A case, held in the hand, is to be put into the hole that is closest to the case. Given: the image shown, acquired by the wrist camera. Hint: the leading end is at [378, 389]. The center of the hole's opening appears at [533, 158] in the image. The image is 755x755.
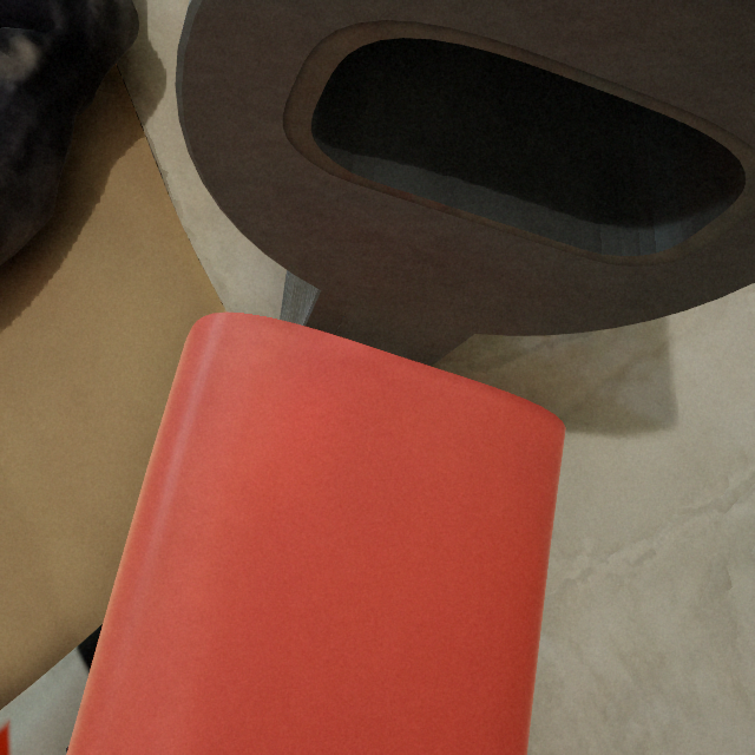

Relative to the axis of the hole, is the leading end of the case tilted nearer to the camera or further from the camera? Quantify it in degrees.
Further, 1 degree
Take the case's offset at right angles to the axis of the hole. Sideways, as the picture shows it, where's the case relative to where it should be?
Too far left
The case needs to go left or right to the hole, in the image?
Right
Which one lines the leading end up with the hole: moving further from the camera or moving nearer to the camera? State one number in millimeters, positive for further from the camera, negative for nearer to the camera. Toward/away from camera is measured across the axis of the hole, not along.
-18
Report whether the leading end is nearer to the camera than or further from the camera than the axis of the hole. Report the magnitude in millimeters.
Further, 18 mm
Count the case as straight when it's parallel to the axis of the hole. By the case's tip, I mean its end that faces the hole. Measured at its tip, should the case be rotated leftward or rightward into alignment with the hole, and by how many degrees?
Leftward, 6°
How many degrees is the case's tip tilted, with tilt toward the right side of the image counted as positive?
6°
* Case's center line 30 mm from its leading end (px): [322, 674]
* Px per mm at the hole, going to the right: 10.5
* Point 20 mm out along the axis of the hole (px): [536, 337]
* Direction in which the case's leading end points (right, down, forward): [0.17, -0.87, 0.46]
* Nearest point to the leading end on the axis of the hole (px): [535, 300]
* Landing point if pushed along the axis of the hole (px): [388, 265]
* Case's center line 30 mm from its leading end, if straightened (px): [356, 679]
